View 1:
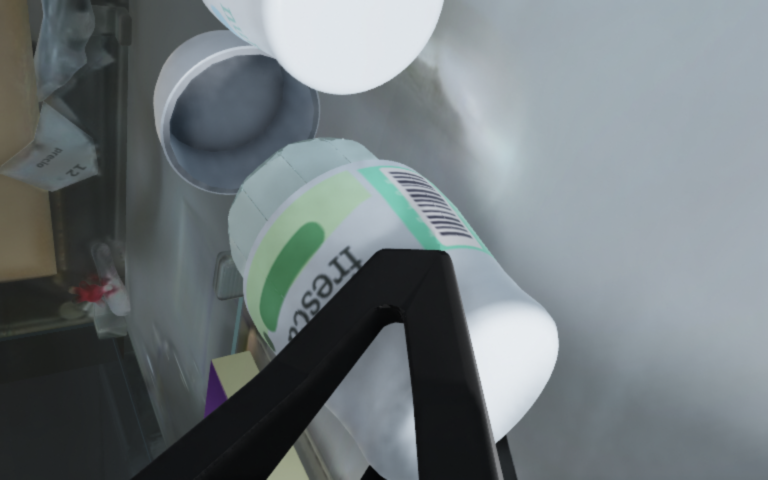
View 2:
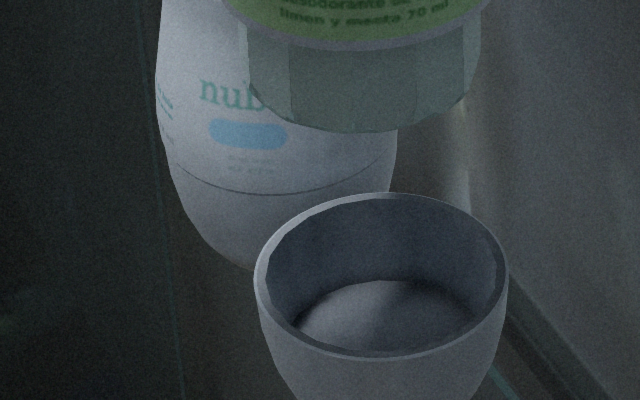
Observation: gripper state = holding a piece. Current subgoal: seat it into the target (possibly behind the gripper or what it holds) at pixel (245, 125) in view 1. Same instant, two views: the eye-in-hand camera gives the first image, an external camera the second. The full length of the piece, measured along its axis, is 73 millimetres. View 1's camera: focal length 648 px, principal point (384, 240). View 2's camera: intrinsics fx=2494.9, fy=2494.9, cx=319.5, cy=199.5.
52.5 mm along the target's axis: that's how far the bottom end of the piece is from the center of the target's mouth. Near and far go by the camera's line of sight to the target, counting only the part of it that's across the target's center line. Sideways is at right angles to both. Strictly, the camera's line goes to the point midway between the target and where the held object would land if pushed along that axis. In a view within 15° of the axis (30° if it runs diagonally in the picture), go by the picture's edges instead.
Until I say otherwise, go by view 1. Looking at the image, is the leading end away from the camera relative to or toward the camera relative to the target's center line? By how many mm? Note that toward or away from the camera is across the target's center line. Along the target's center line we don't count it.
Toward, 2 mm

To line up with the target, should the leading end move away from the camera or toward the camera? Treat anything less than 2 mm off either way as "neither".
Away

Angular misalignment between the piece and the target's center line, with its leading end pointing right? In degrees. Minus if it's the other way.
-4

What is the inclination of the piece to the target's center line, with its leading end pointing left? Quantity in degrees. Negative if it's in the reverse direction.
4

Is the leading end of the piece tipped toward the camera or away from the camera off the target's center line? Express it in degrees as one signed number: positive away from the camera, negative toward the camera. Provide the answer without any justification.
1

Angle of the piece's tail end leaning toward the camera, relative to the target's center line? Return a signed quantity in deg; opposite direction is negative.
1
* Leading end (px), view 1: (308, 212)
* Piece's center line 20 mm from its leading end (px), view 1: (344, 254)
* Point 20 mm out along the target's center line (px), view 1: (267, 157)
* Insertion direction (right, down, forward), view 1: [-0.48, -0.59, 0.65]
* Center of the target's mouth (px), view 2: (380, 272)
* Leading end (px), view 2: (360, 67)
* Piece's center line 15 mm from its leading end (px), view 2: (358, 2)
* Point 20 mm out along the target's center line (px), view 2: (377, 198)
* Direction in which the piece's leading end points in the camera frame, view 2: [0.04, 0.81, 0.59]
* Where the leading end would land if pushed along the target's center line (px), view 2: (370, 268)
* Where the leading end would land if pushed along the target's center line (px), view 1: (241, 120)

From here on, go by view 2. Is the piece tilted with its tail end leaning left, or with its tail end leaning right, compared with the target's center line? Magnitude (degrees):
Right, 1°
